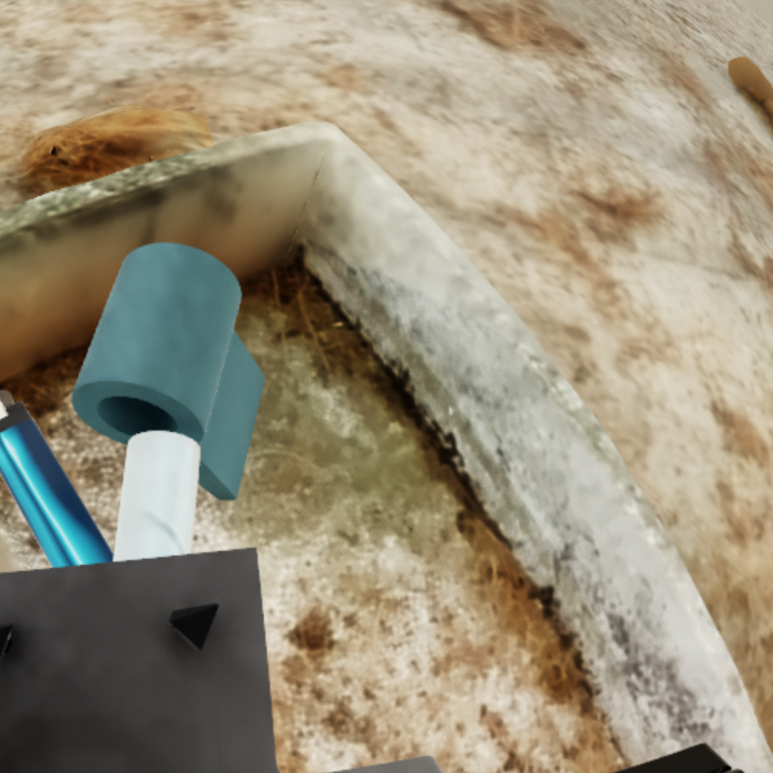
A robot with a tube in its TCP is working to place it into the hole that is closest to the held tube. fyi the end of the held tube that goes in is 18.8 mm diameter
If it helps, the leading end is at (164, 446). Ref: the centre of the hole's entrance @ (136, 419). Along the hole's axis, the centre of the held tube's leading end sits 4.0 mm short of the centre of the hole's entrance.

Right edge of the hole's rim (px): (177, 431)
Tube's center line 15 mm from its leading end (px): (158, 500)
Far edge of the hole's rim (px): (132, 436)
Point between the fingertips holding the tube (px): (139, 638)
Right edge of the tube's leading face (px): (200, 451)
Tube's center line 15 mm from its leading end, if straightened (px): (149, 497)
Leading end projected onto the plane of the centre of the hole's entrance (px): (168, 433)
